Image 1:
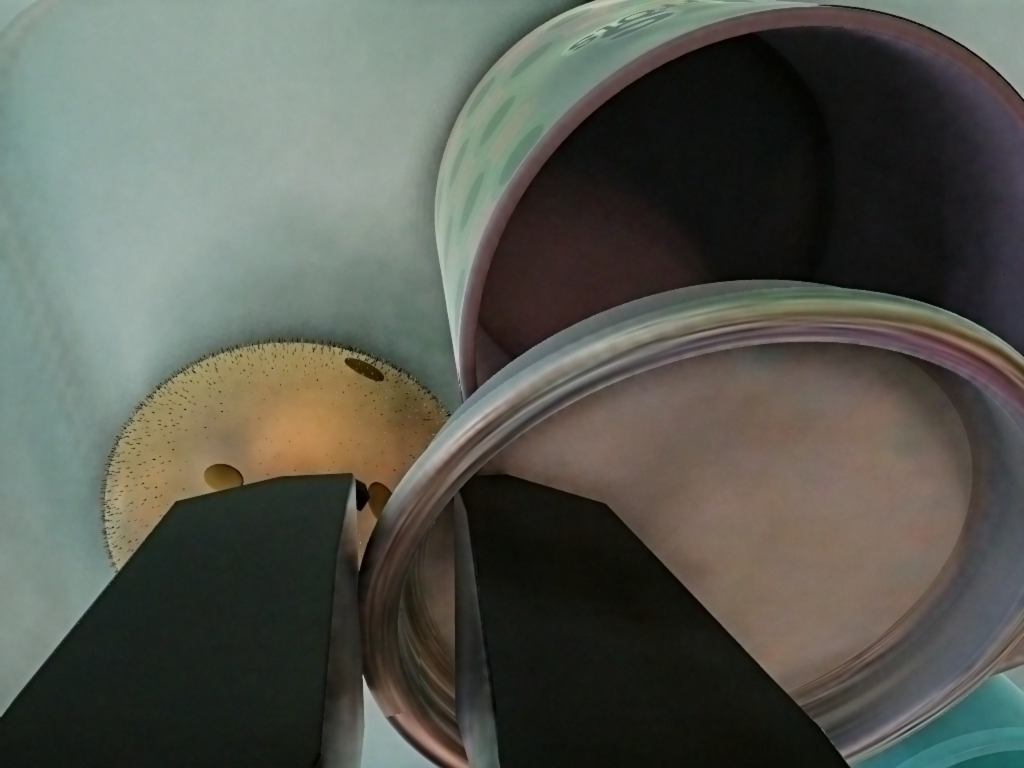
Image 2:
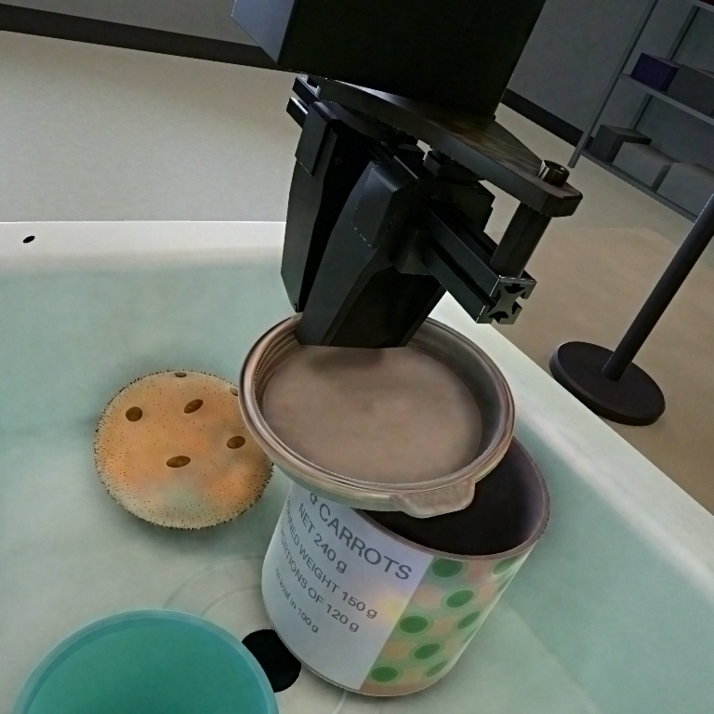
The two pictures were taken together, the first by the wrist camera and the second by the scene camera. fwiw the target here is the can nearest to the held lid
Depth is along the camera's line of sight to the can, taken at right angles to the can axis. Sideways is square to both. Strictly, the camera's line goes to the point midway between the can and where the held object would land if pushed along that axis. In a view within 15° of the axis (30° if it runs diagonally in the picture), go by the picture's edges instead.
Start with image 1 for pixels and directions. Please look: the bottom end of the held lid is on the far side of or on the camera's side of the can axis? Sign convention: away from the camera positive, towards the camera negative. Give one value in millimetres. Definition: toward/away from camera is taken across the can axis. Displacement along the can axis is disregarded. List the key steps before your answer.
Image 1: leading end at (695, 542), can at (773, 346)
Image 2: leading end at (373, 413), can at (433, 458)
Let g be the gap along the axis, d the offset away from image 1's camera, and s the offset to the right in image 1
s ≈ -17.3 mm
In image 1 it looks 8.4 mm out along the axis: 0.51 g + 0.85 d + 0.15 s = 8.4
In image 2 it looks 2.9 mm out along the axis: 0.8 g - 0.6 d - 0.04 s = 2.9
Solving: g = 8.6 mm, d = 7.8 mm
Answer: +7.8
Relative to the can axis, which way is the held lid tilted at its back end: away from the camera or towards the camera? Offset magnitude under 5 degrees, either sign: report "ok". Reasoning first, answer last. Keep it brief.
Leading end at (695, 542)
10 mm back along its center line: (727, 623)
If it were straight, that would be at (729, 605)
The difference has a component of 16.0 px away from the camera
At about 9.05 px/mm, that's 16.0 / 9.05 = 1.8 mm
Its back end leans asin(1.8 / 10) = 10° that way, so its leading end points towards the camera
Answer: away
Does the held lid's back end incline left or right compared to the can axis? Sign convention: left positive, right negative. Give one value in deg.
+7
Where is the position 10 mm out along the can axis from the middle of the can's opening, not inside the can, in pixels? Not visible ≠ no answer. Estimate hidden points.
(815, 386)
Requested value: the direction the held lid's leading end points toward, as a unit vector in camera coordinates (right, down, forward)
[-0.12, -0.58, 0.80]
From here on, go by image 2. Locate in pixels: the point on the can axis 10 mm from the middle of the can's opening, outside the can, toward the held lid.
(448, 429)
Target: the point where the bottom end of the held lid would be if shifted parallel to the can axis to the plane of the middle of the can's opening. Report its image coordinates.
(362, 439)
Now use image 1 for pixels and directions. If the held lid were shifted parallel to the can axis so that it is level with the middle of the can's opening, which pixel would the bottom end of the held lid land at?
(671, 496)
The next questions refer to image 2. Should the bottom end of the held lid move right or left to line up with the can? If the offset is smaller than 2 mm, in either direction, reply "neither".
right
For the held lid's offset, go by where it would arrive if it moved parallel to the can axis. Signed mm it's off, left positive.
18.2 mm
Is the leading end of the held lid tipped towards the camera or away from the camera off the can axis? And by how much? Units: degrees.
away, 9 degrees
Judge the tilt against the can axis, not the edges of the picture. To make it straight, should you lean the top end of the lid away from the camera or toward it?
away
